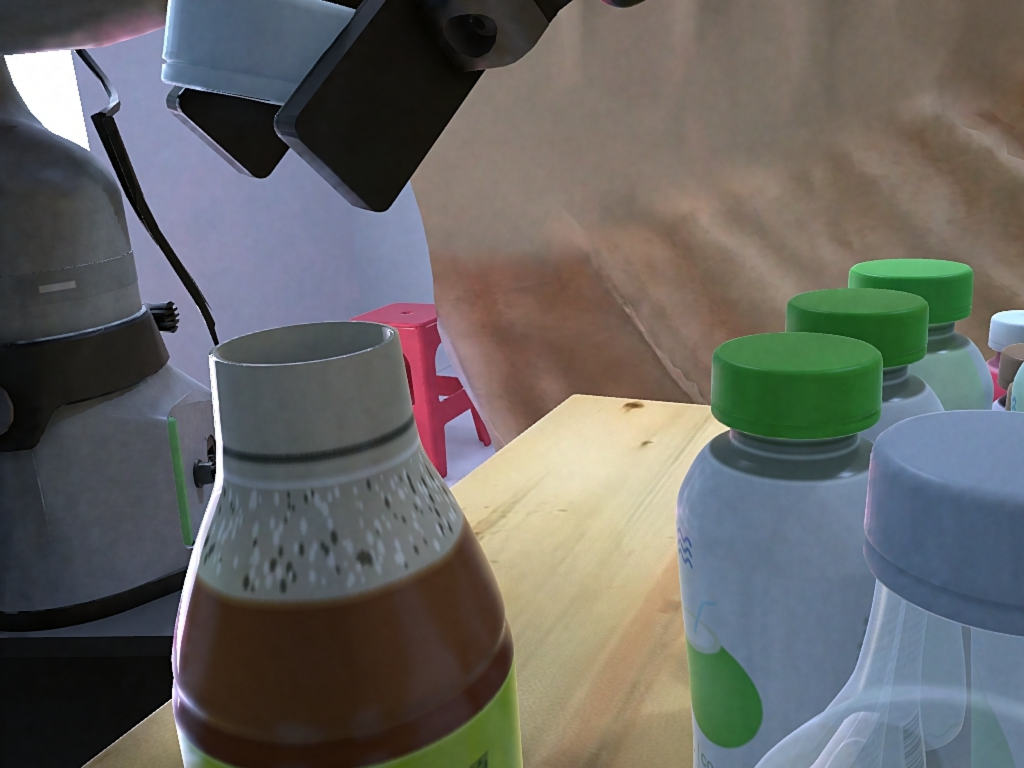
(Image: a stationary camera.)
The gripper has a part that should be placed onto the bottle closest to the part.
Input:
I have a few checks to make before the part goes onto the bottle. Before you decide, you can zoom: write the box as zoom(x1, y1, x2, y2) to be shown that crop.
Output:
zoom(0, 0, 610, 610)
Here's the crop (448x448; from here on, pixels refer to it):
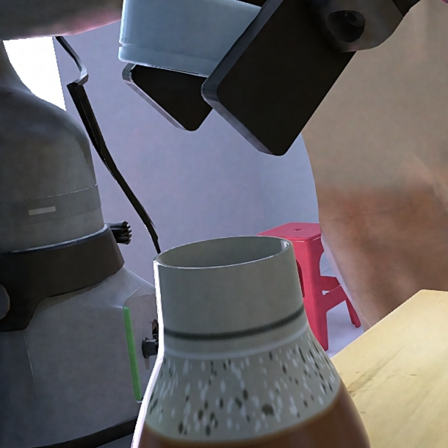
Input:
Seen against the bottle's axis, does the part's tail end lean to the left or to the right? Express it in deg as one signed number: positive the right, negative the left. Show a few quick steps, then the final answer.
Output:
Lower end at (206, 76)
10 mm back along its center line: (211, 32)
If it were straight, that would be at (200, 31)
The difference has a component of 10.3 px to the right
At about 4.41 px/mm, that's 10.3 / 4.41 = 2.3 mm
Its tail end leans asin(2.3 / 10) = 13° that way, so its lower end points to the left
Final answer: +13
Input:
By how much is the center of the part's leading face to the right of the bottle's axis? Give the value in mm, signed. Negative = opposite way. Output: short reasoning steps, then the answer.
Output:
Lower end at (206, 76), bottle at (224, 250)
Gap along the axis ≈ 39.4 mm
Pushed straight on, it lands at (228, 239)
Its miss has a component of 5.0 px to the right
Scale that way ≈ 4.2 px/mm
Offset = 5.0 / 4.2 = 1.2 mm
Final answer: +1.2
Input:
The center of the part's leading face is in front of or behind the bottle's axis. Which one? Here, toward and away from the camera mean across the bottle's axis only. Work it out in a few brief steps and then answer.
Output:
Lower end at (206, 76), bottle at (224, 250)
Gap along the axis ≈ 39.4 mm
Pushed straight on, it lands at (228, 239)
Its miss has a component of 11.3 px away from the viewer
Scale that way ≈ 0.86 px/mm
Offset = 11.3 / 0.86 = 13.1 mm
Final answer: behind
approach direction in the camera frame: [0.06, 0.96, 0.28]
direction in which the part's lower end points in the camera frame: [-0.17, 0.96, 0.24]
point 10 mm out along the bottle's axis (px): (218, 208)
